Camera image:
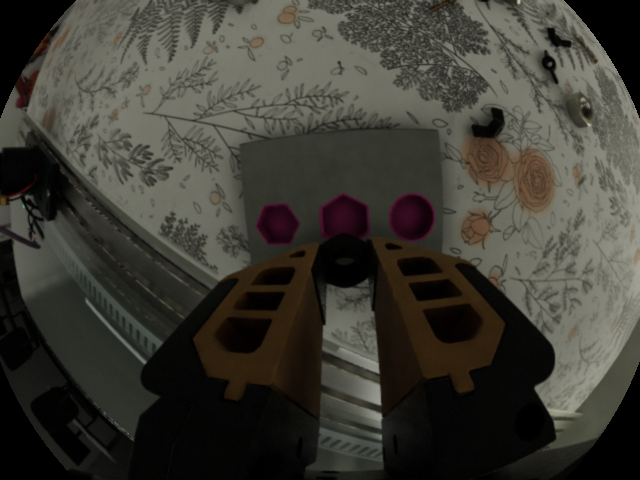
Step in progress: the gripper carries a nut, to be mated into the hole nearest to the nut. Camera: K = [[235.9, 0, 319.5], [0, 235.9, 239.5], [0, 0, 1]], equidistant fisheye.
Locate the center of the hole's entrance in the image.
(344, 220)
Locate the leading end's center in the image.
(344, 253)
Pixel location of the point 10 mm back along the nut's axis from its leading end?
(344, 270)
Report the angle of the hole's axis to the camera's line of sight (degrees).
7.7
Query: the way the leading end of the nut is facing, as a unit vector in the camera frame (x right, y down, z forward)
[0.05, -0.56, 0.83]
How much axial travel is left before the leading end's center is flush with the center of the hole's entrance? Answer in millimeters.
Hard to tell from nearly end-on: roughly 14 to 25 mm. A look from the side would settle it.
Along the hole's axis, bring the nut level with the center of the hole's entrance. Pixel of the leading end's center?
(344, 243)
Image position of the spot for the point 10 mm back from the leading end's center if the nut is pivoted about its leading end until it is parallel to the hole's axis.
(343, 260)
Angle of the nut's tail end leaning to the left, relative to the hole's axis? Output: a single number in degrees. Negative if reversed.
-3.2
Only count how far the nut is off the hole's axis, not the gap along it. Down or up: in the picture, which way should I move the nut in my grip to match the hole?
up
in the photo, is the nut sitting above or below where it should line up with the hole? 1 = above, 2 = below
2
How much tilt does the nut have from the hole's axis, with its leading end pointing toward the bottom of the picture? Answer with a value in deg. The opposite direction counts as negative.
-21.4
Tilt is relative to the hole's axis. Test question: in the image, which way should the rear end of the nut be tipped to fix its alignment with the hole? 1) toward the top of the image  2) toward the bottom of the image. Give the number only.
1
